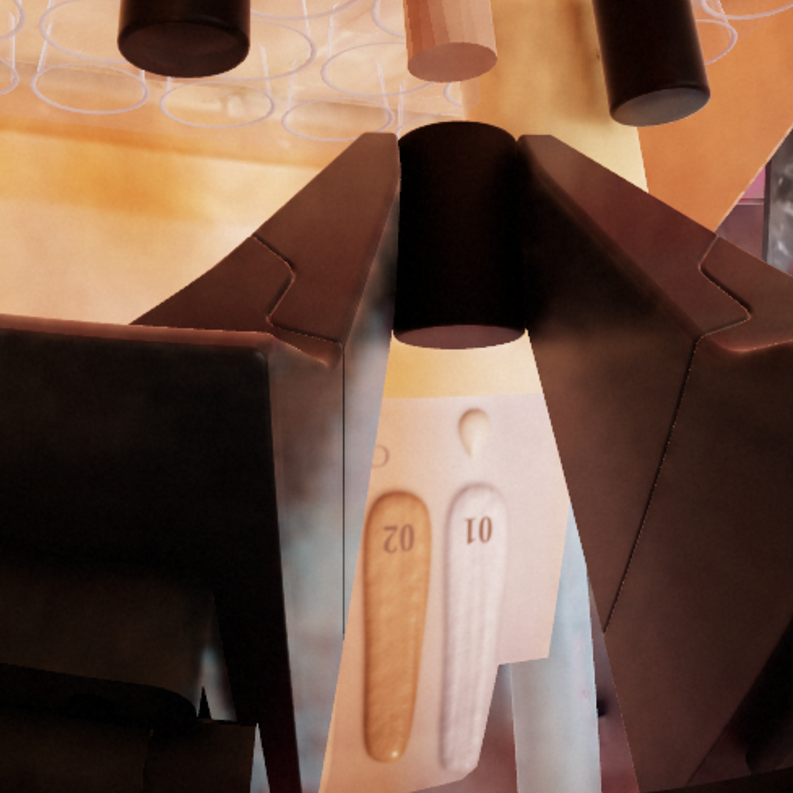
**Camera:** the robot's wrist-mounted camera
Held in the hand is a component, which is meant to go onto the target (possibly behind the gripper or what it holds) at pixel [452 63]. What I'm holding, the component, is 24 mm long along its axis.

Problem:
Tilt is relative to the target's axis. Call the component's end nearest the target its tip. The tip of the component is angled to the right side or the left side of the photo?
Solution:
It is angled to the right side.
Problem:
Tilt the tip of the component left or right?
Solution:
Left
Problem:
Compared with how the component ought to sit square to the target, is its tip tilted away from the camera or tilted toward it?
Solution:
Away from the camera
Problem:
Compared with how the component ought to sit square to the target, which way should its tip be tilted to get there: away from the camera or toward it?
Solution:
Toward it
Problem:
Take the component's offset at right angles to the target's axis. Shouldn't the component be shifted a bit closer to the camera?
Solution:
Yes
